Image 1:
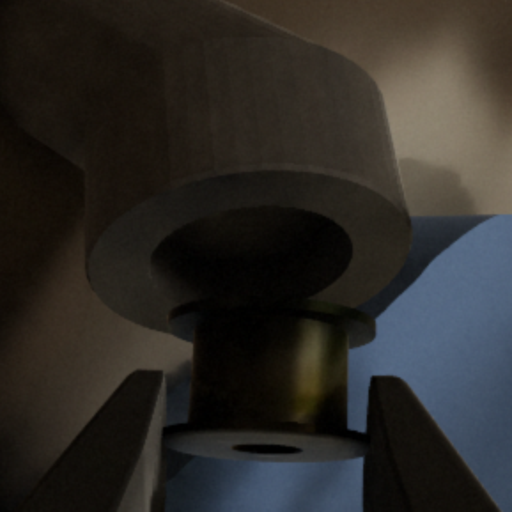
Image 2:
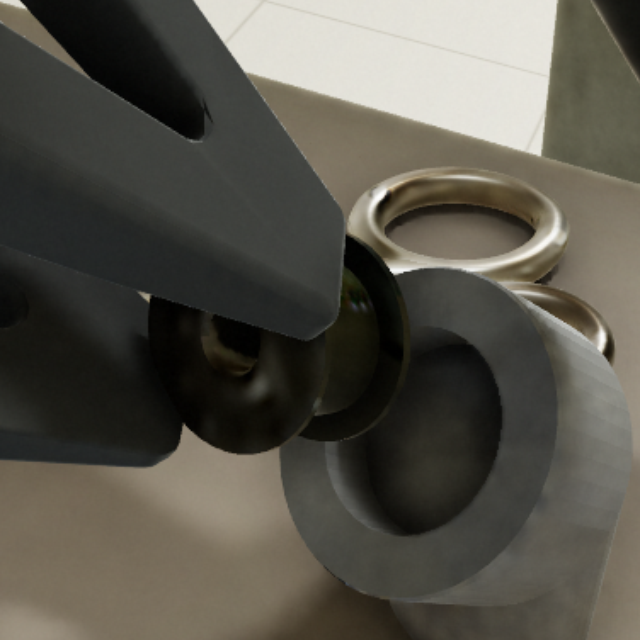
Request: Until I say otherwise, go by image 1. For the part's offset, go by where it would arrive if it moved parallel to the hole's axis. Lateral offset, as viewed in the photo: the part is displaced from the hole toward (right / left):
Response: Right
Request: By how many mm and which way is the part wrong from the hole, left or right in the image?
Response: 1.4 mm right
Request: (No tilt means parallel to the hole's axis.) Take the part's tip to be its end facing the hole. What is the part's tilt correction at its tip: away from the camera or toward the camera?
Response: The tip needs 14° away from the camera.
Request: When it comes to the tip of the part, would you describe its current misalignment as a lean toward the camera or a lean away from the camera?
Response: Toward
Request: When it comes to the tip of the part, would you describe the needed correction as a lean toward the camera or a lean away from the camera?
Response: Away
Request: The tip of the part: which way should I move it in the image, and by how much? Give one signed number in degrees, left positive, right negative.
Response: 9°
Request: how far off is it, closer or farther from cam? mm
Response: closer, 7.5 mm
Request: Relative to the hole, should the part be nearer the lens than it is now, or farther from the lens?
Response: Farther
